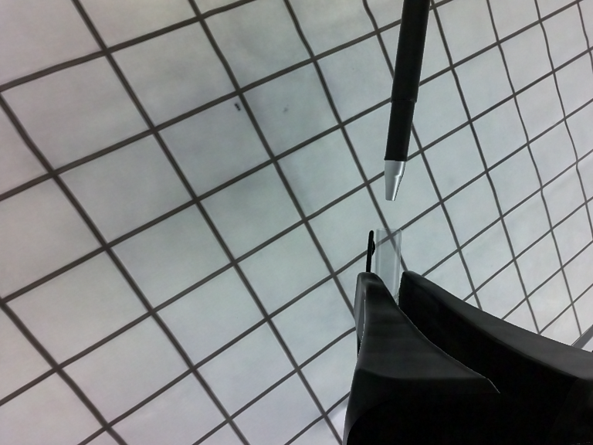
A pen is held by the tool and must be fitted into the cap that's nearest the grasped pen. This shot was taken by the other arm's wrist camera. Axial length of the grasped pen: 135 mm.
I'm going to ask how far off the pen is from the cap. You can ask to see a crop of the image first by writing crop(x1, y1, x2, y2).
crop(310, 120, 440, 250)
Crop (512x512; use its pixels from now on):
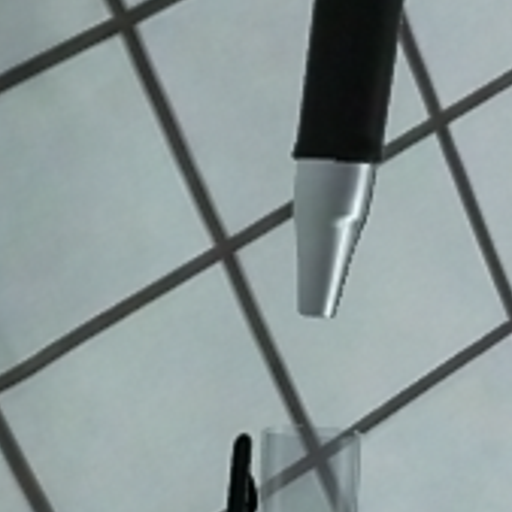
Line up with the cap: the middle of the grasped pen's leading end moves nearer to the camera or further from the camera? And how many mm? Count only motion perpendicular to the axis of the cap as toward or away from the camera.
Hard to tell from this view: probably between 7.0 mm nearer and 5.0 mm further. A closer look or another angle would help.
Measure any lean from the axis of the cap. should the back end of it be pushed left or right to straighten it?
left
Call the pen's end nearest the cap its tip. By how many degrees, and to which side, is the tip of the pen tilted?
5° to the left
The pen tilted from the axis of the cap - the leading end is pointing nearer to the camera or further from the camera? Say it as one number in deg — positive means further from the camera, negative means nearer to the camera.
+4
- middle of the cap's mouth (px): (311, 431)
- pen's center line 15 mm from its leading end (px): (336, 165)
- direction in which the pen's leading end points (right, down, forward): [-0.07, 0.98, 0.19]
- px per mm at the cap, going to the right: 10.3
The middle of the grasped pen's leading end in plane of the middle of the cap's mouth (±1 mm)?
no
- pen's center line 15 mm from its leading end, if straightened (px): (322, 165)
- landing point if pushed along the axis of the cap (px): (310, 431)
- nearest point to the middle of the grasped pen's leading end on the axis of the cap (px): (316, 317)
